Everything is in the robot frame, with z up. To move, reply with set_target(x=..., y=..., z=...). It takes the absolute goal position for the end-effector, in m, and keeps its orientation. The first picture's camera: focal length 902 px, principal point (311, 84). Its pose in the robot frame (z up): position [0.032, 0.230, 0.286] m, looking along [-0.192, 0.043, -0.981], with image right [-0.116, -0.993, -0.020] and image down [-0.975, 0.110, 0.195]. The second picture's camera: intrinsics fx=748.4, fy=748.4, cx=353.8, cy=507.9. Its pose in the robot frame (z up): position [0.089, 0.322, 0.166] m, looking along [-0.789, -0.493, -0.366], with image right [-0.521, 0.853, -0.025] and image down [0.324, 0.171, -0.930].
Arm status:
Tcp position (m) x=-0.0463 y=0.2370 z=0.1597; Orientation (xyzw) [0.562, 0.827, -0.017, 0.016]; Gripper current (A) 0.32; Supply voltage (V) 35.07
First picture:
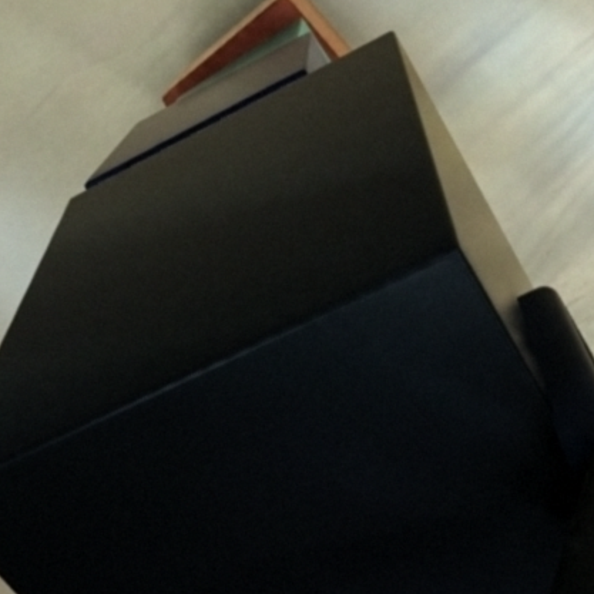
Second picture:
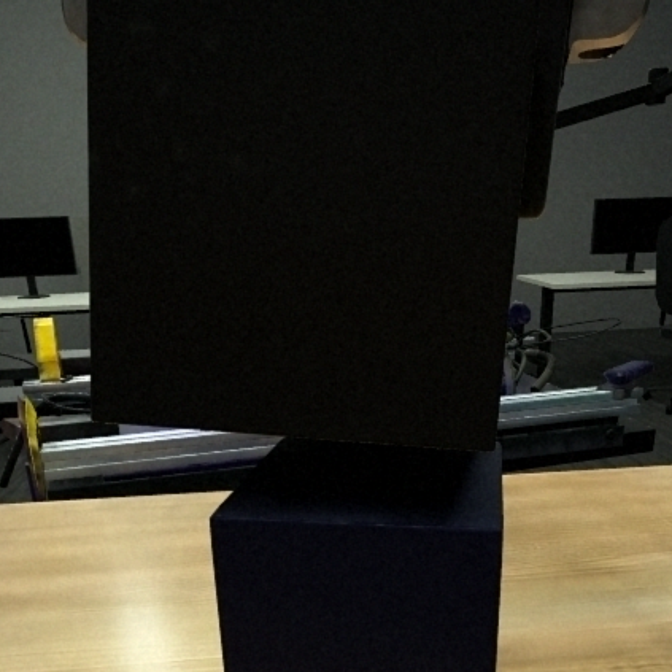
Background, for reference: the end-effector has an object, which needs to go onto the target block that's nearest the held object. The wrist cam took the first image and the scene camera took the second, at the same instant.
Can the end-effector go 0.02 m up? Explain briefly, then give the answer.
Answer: Now at x=-0.0463 y=0.2370 z=0.1597
Move by x=0.0000 y=0.0000 z=0.0200
x: -0.0463 + 0.0000 = -0.0463
y: 0.2370 + 0.0000 = 0.2370
z: 0.1597 + 0.0200 = 0.1797
So: set_target(x=-0.0463, y=0.2370, z=0.1797)
